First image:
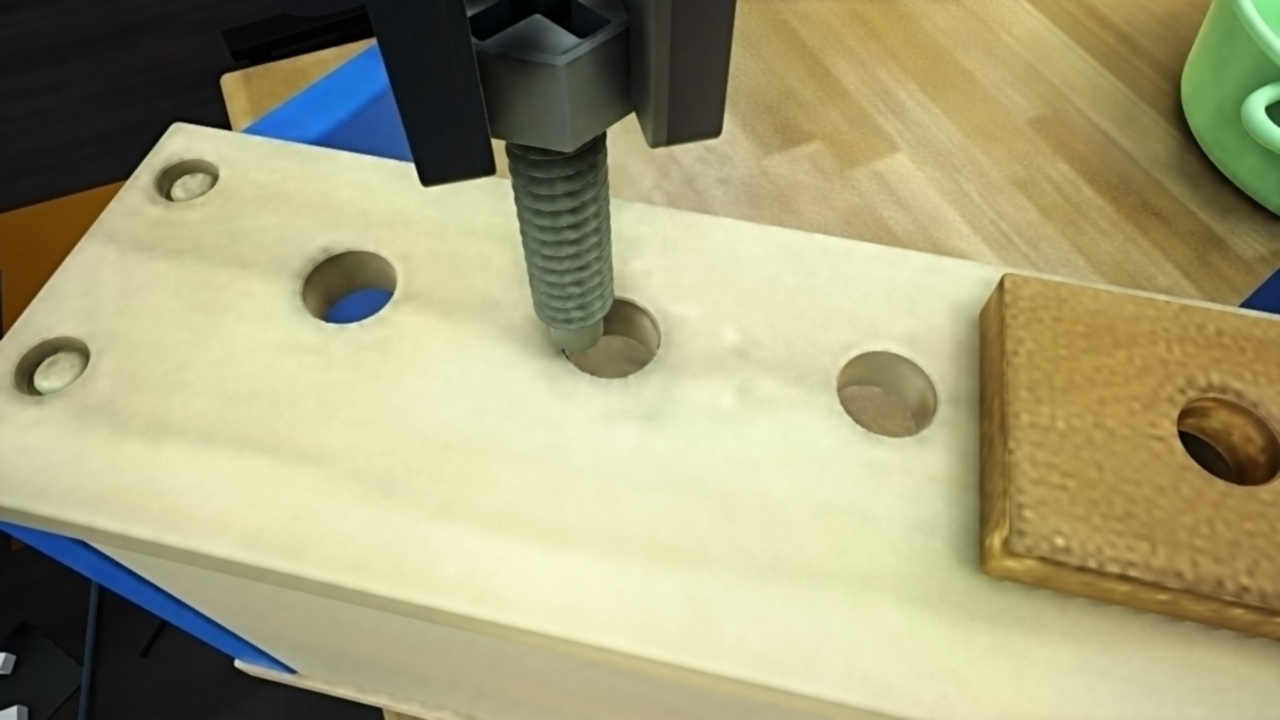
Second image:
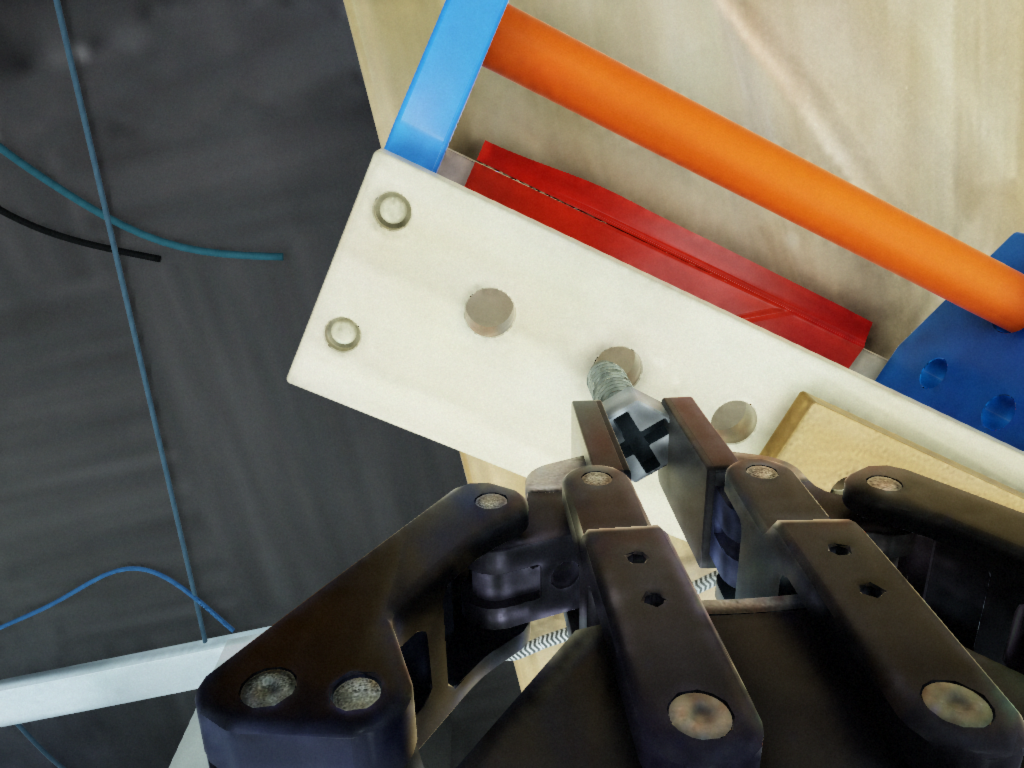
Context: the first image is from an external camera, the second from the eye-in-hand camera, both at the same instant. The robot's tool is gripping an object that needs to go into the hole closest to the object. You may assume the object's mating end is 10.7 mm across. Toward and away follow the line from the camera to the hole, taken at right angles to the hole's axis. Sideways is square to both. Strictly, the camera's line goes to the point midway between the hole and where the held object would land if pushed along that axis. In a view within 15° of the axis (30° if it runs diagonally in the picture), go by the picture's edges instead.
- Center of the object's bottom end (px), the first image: [577, 333]
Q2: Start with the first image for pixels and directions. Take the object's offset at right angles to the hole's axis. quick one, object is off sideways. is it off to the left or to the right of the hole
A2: to the left
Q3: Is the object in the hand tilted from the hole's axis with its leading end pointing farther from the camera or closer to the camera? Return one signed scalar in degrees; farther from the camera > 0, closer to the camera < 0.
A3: -2
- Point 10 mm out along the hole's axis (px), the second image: [624, 382]
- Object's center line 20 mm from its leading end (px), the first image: [566, 235]
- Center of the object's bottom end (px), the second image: [602, 371]
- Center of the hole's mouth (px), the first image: [610, 335]
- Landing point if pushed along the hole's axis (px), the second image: [601, 369]
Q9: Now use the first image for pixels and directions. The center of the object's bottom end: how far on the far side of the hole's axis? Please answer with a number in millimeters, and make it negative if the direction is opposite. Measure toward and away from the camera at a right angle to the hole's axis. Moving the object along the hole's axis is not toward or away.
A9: -0.5
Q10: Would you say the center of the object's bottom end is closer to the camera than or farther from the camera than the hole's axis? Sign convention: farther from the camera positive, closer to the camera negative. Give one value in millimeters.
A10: -0.5
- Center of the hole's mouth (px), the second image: [617, 370]
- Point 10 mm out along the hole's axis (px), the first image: [609, 294]
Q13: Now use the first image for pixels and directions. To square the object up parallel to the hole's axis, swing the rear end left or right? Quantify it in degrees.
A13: 1° right
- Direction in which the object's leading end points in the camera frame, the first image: [0.00, 0.57, 0.82]
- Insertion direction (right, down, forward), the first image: [-0.01, 0.54, 0.84]
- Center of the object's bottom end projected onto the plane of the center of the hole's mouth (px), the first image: [578, 340]
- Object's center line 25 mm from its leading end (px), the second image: [617, 401]
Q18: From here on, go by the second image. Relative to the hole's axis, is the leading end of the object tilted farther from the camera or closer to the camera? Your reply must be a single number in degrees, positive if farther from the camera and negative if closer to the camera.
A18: 2
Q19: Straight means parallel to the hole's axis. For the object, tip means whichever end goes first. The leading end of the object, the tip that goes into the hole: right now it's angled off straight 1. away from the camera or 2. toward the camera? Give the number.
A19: 1
